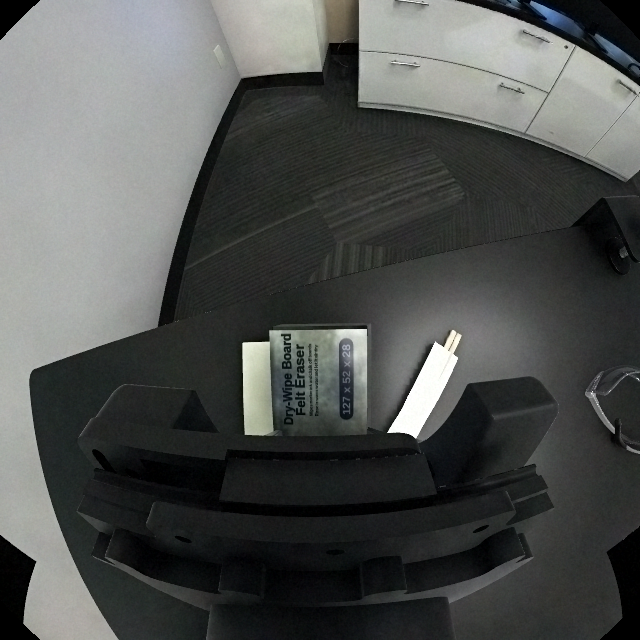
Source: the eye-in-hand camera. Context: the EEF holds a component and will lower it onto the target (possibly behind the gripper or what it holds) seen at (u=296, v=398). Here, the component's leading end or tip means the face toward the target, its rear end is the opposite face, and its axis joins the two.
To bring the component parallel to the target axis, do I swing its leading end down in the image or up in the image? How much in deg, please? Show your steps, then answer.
Leading end at [327, 426]
10 mm back along its center line: [327, 432]
If it were straight, that would be at [325, 429]
The difference has a component of 2.9 px down in the image
At about 1.64 px/mm, that's 2.9 / 1.64 = 1.8 mm
Its rear end leans asin(1.8 / 10) = 10° that way, so its leading end points up in the image
Final answer: 10° down
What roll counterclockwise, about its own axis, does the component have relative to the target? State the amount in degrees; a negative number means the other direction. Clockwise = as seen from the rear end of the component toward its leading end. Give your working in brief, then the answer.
Across its leading end, its midline runs from [284, 426] to [370, 425]
Matched to the target, that would run from [284, 427] to [370, 424]
So it's rolled about 2° clockwise
Final answer: -2
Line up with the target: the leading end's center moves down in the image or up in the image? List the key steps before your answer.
Leading end at [327, 426], target at [296, 398]
Gap along the axis ≈ 13.8 mm
Pushed straight on, it lands at [329, 423]
Its miss has a component of 24.4 px down in the image
Scale that way ≈ 1.46 px/mm
Offset = 24.4 / 1.46 = 16.7 mm
Final answer: Up
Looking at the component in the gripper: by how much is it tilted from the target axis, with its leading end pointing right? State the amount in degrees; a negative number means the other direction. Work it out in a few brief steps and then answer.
Leading end at [327, 426]
10 mm back along its center line: [327, 432]
If it were straight, that would be at [325, 429]
The difference has a component of 1.3 px right
At about 1.7 px/mm, that's 1.3 / 1.7 = 0.8 mm
Its rear end leans asin(0.8 / 10) = 5° that way, so its leading end points left
Final answer: -5
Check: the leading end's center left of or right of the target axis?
Right
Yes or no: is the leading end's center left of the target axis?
No
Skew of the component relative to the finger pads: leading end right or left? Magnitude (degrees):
3° right
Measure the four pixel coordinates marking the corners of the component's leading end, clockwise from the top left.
[281, 324], [371, 322], [367, 508], [289, 508]
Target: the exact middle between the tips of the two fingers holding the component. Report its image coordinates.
[322, 434]
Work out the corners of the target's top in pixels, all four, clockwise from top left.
[242, 342], [352, 337], [356, 454], [245, 452]
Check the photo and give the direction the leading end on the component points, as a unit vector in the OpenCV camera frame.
[0.04, 0.02, 1.00]
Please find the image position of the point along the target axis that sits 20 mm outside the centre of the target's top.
[290, 400]
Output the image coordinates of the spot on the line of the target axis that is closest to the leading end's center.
[292, 399]
